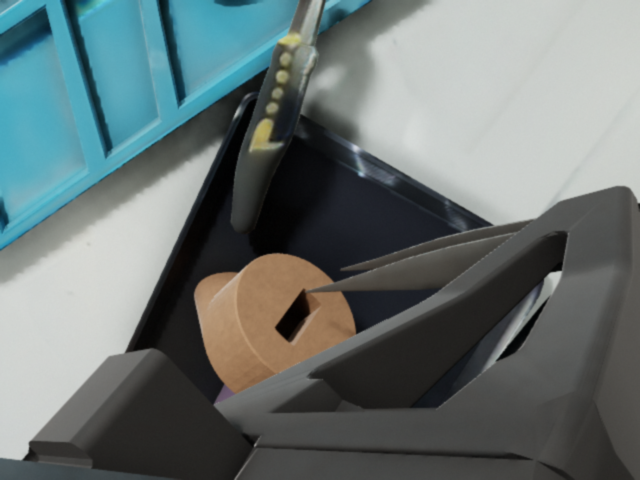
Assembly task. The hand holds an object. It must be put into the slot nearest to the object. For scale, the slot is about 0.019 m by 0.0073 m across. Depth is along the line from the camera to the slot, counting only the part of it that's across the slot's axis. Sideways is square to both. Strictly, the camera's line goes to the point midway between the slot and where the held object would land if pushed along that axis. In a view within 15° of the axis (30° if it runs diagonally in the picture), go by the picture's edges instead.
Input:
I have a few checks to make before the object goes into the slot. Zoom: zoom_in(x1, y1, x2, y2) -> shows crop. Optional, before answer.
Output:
zoom_in(230, 160, 480, 410)
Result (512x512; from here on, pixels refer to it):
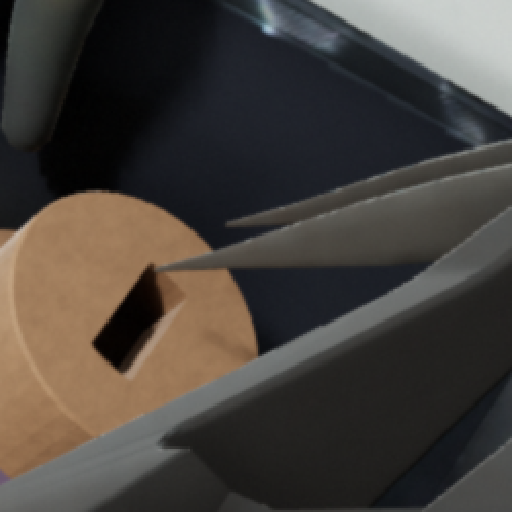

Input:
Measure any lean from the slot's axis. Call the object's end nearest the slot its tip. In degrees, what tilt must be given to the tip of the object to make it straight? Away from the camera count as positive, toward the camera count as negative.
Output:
-15°

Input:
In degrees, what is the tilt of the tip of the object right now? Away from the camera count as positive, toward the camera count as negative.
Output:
+15°

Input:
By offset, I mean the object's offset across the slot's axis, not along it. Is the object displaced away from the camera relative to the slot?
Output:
Yes

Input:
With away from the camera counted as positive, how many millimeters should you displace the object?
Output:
-4.3 mm

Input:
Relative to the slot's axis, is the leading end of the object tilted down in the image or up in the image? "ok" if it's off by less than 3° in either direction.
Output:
Up

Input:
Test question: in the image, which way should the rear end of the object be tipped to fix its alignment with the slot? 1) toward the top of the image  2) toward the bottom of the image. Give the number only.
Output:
1

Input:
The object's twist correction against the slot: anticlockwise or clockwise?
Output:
The twist correction is anticlockwise.

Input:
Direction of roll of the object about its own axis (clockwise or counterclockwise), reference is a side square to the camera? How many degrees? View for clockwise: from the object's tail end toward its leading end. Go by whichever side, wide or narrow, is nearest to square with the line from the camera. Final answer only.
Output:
Counterclockwise, 19°

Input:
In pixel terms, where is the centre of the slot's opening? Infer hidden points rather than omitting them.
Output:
[141, 319]

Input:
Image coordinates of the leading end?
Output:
[191, 247]

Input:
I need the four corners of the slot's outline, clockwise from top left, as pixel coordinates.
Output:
[151, 260], [189, 296], [130, 382], [90, 345]

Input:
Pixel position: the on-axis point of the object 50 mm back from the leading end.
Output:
[459, 202]

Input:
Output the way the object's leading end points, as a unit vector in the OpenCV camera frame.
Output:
[-0.57, 0.14, 0.81]

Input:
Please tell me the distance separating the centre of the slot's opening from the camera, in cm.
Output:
21.0 cm

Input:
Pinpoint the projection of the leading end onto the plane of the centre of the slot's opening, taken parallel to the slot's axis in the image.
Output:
[143, 285]

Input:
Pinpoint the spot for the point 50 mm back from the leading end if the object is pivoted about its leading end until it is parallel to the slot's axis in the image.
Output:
[445, 42]

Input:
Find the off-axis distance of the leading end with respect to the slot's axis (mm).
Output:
5.5 mm
